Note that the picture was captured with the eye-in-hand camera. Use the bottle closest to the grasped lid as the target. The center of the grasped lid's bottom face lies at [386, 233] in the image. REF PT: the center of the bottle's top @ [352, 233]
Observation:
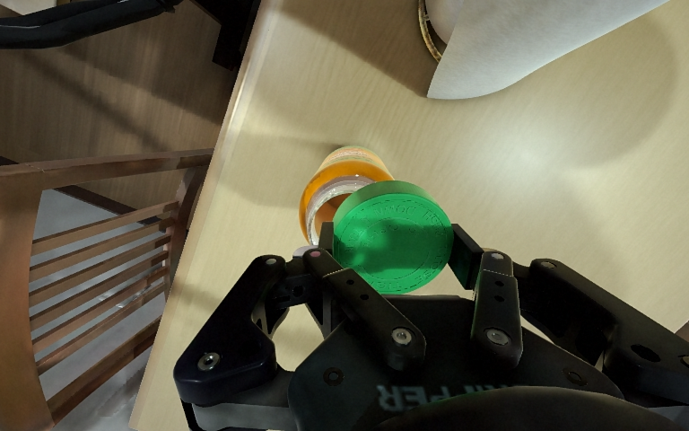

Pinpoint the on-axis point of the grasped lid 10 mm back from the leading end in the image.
[389, 242]

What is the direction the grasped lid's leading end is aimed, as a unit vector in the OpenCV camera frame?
[-0.03, -0.46, 0.89]

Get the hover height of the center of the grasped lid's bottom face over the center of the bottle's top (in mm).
16.8

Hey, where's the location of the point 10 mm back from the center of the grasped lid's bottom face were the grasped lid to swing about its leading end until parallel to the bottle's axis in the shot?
[389, 240]

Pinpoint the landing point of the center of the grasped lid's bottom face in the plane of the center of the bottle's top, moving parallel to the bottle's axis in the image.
[383, 224]

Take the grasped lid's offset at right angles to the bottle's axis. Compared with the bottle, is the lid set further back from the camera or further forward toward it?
Further forward

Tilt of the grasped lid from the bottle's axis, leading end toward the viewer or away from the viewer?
toward

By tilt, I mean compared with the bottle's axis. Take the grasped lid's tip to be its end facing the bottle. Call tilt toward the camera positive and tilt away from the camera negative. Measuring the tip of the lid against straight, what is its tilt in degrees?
+8.9°
